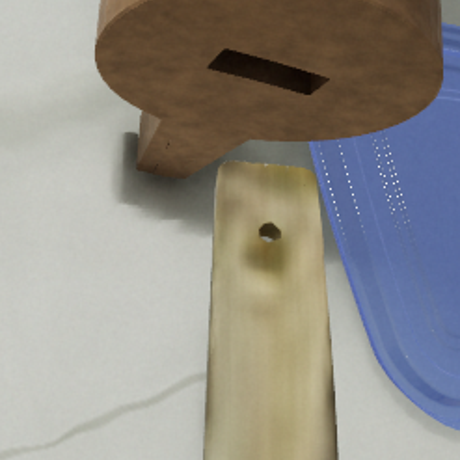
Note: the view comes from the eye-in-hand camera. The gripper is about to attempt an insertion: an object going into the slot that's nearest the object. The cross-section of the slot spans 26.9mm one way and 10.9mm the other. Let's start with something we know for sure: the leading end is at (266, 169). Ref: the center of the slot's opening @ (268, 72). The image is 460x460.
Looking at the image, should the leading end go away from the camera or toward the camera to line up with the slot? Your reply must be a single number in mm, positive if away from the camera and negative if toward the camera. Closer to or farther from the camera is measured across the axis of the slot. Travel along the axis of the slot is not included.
5

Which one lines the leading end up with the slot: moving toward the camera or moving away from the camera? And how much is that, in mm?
Away, 5 mm

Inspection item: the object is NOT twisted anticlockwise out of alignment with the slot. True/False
False

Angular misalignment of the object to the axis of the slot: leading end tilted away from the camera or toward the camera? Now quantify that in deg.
Away, 11°

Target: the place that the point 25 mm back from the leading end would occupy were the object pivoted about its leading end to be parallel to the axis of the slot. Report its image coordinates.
(261, 269)

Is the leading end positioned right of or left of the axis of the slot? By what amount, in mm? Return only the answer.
0 mm

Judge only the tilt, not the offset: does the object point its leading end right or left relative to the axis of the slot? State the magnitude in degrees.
Left, 1°

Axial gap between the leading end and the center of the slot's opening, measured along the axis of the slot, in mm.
30 mm

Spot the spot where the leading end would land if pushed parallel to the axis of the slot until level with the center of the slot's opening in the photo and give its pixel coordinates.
(271, 62)

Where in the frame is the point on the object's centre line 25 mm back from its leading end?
(264, 260)

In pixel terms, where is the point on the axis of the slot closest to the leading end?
(264, 178)
